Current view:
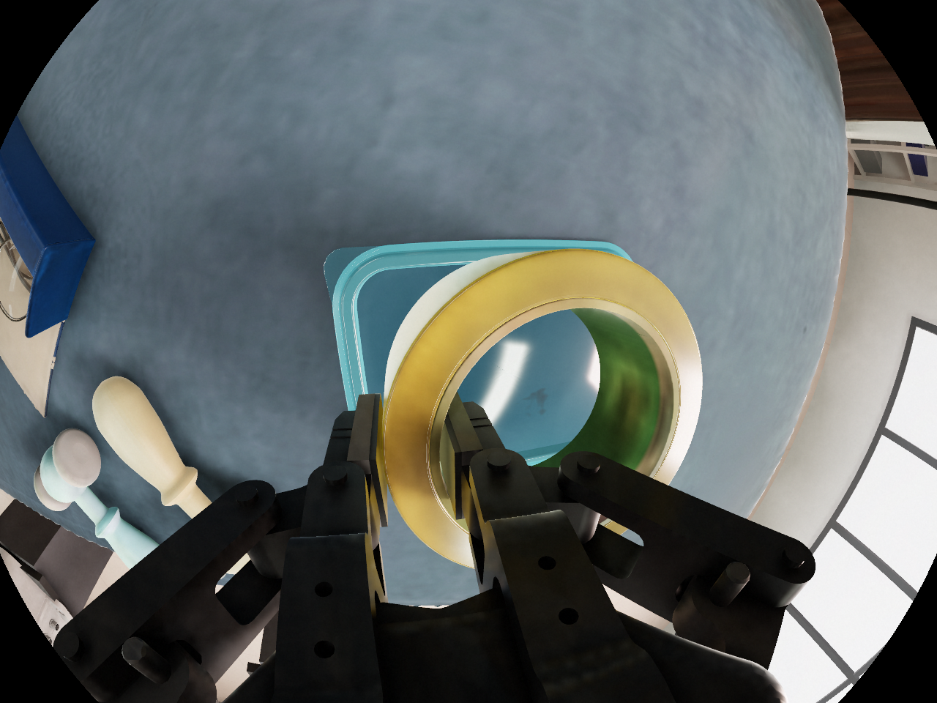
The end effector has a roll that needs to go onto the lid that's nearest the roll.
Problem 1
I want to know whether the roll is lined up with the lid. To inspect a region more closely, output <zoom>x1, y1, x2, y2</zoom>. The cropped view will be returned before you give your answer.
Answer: <zoom>130, 130, 640, 640</zoom>
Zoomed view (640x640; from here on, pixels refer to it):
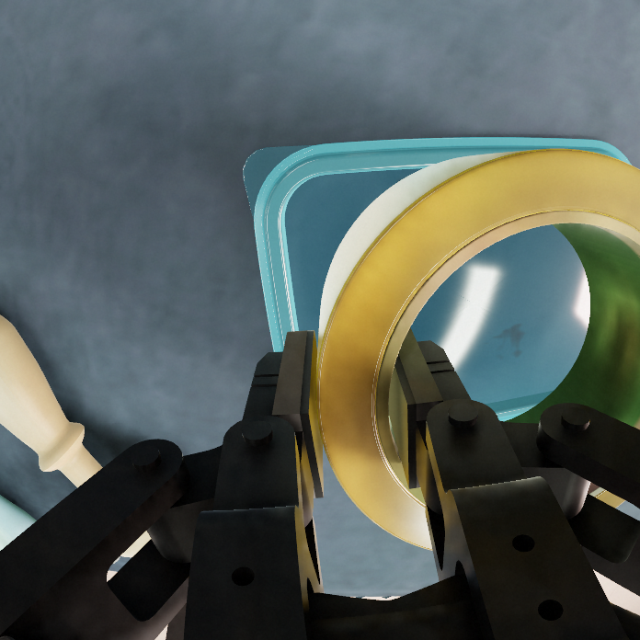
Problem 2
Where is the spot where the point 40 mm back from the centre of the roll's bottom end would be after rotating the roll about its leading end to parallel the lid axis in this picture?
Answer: (542, 391)
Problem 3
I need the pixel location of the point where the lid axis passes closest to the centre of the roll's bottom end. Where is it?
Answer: (491, 325)
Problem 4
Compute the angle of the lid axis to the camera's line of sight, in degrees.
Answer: 30°
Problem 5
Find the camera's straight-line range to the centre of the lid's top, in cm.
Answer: 15.8 cm
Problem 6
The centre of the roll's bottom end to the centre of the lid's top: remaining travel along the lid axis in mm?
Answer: 17.1 mm
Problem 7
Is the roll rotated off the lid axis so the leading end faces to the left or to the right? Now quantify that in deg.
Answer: right, 1°
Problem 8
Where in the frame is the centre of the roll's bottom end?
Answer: (488, 325)
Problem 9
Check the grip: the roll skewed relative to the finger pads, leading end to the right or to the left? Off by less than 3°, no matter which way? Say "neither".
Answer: neither
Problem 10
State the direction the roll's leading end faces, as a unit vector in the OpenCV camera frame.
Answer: [-0.20, -0.23, 0.95]
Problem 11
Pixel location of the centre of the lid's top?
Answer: (474, 305)
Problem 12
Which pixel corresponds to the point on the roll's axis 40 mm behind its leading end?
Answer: (542, 378)
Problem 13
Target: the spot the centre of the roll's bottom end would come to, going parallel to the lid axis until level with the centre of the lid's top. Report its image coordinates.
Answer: (471, 305)
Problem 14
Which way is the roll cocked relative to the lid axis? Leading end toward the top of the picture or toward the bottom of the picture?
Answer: down
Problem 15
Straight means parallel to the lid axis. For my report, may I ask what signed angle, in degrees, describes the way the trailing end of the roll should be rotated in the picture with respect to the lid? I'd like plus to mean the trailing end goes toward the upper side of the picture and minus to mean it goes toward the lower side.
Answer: -5°
